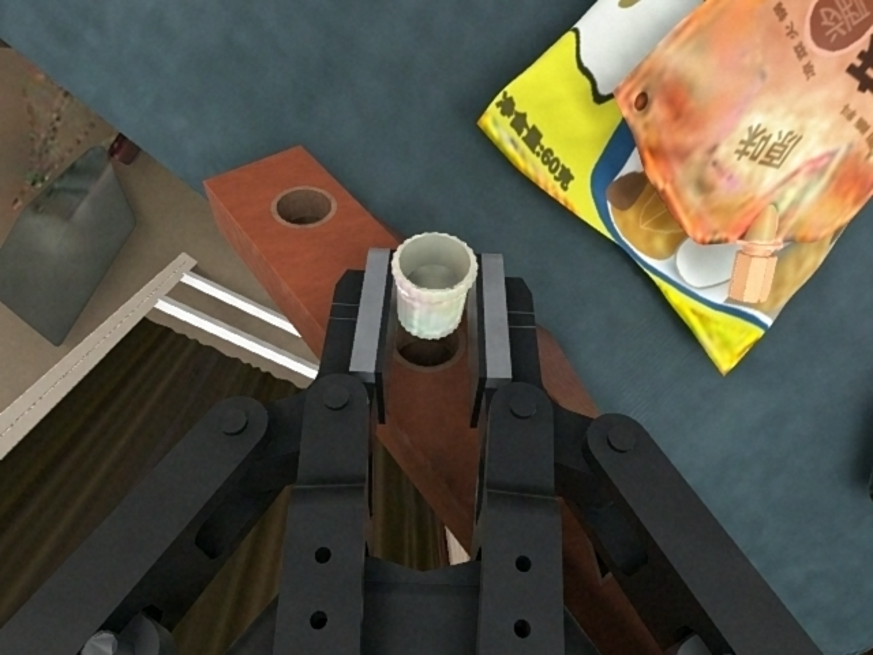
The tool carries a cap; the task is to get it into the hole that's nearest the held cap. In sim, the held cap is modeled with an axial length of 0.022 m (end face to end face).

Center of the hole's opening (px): x=426, y=340
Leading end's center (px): x=429, y=316
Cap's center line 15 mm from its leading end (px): x=431, y=279
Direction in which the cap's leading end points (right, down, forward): [-0.04, 0.57, 0.82]

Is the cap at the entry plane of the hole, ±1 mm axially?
No
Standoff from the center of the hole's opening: 12.5 mm
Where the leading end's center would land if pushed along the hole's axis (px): x=427, y=345
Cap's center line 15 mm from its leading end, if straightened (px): x=431, y=277

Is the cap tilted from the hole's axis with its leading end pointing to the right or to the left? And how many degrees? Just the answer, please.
0 deg

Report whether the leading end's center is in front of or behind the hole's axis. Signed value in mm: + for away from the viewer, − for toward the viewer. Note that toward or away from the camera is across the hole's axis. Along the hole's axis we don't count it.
-1.7

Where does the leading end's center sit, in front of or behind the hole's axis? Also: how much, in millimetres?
In front, 1.7 mm

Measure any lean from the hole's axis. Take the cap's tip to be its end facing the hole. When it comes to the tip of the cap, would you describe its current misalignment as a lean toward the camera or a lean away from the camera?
Away
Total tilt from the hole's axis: 3 deg
